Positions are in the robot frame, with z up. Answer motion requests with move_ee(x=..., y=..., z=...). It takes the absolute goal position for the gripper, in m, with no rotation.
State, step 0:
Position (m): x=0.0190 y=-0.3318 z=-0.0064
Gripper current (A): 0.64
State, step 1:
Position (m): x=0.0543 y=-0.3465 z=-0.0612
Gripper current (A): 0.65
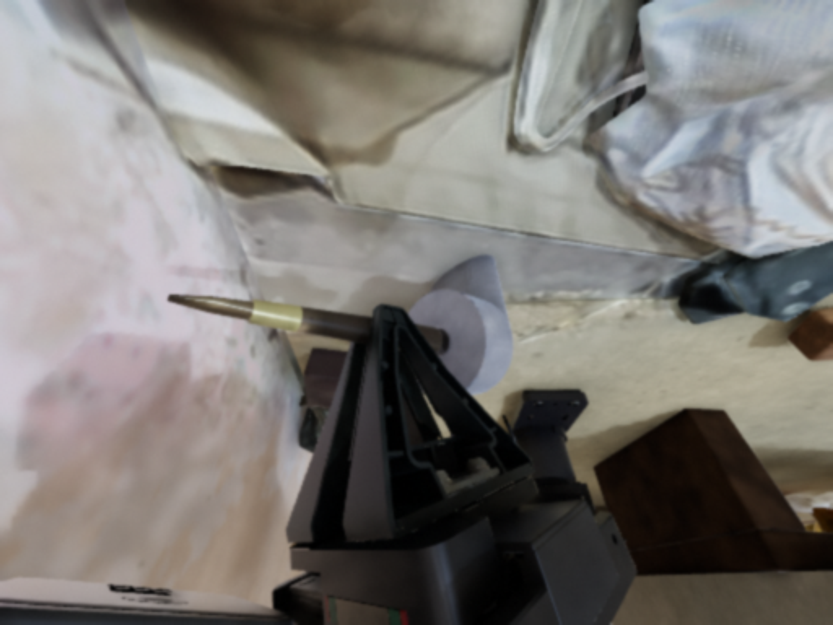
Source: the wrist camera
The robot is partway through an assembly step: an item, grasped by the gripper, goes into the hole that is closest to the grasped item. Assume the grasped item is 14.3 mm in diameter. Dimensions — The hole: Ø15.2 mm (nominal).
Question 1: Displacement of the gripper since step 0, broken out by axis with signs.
x=0.0353 y=-0.0147 z=-0.0548

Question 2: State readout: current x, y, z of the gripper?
x=0.0543 y=-0.3465 z=-0.0612

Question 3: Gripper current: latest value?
0.65 A
